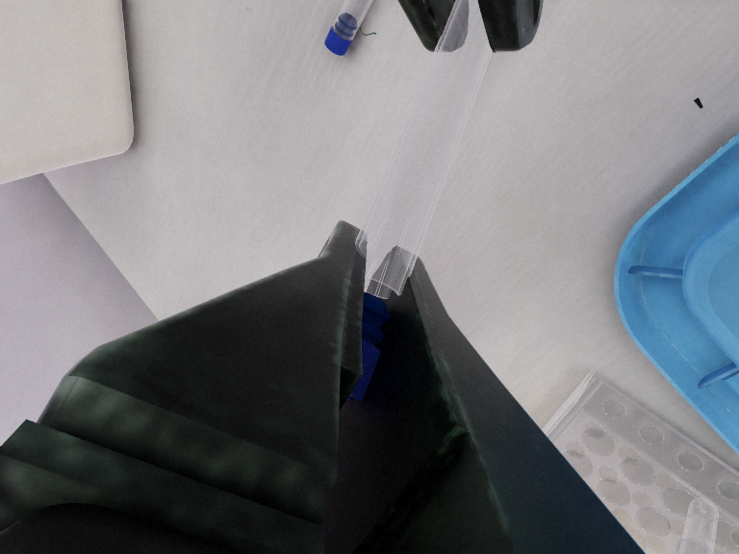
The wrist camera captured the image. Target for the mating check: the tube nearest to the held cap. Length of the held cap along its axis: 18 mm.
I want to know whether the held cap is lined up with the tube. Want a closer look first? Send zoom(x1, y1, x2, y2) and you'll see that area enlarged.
zoom(320, 240, 420, 340)
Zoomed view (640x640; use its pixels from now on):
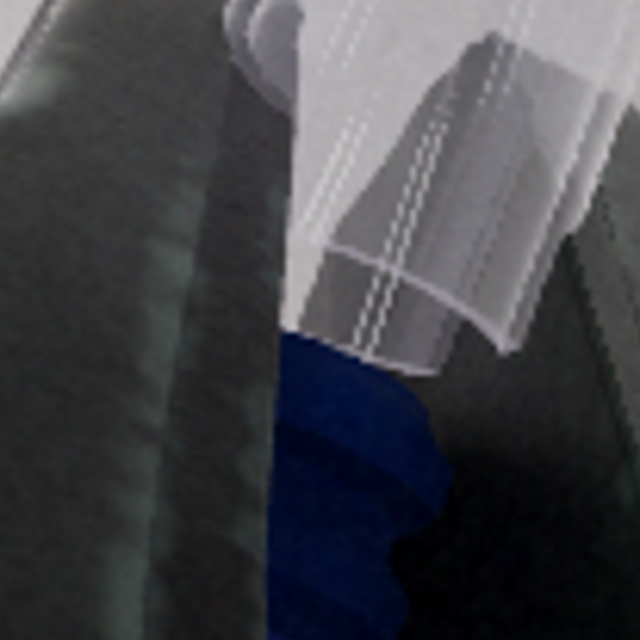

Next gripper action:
Tilt the held cap's rear end 5.5° away from the viewer, pivoting on its leading end. Shift the held cap 1.7 mm toward the viewer. Then push it straight in.
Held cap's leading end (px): (307, 381)
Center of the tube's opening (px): (330, 297)
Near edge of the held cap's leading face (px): (328, 328)
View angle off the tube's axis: 75.8°
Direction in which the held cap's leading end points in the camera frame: [0.34, -0.87, 0.35]
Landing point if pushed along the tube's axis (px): (334, 313)
